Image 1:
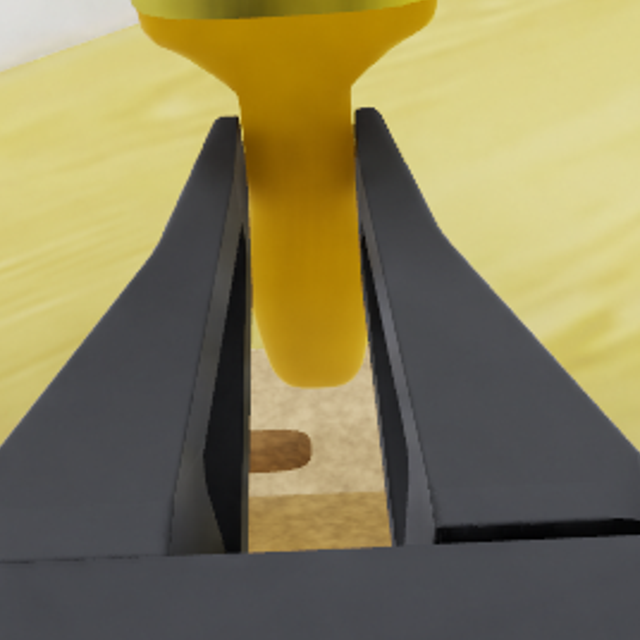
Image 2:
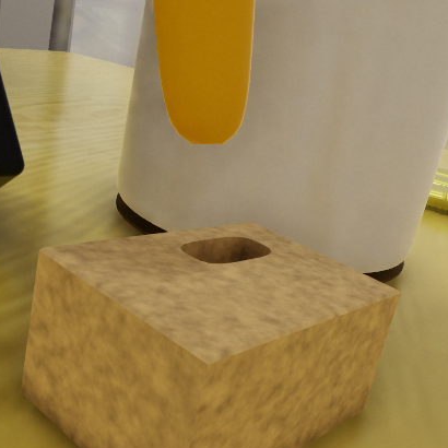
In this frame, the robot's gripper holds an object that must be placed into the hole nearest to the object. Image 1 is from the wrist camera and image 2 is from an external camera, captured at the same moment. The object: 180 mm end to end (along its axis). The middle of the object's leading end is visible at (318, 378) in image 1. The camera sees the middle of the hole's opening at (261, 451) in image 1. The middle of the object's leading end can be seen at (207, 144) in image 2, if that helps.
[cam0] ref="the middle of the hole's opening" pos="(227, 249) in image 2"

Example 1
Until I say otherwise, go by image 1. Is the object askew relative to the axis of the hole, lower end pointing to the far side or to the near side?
Far side
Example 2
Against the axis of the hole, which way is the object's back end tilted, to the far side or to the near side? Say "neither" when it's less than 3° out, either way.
Near side
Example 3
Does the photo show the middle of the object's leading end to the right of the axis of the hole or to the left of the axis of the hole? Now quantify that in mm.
Right, 14.0 mm
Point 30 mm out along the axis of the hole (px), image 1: (248, 364)
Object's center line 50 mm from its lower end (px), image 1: (308, 259)
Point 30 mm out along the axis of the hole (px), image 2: (259, 110)
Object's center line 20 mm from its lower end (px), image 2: (206, 31)
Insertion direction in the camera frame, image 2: [-0.23, 0.93, 0.29]
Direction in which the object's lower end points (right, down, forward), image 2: [0.00, 0.99, 0.14]
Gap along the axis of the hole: 23.2 mm
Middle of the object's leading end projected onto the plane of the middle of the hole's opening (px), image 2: (183, 259)
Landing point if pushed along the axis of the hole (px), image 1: (324, 444)
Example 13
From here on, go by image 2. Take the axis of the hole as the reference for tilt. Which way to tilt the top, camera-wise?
Toward the camera.
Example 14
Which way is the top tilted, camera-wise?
Away from the camera.
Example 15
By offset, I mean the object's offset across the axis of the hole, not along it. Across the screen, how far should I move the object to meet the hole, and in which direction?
8.3 mm to the right
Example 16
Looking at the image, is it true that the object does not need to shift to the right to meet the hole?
No
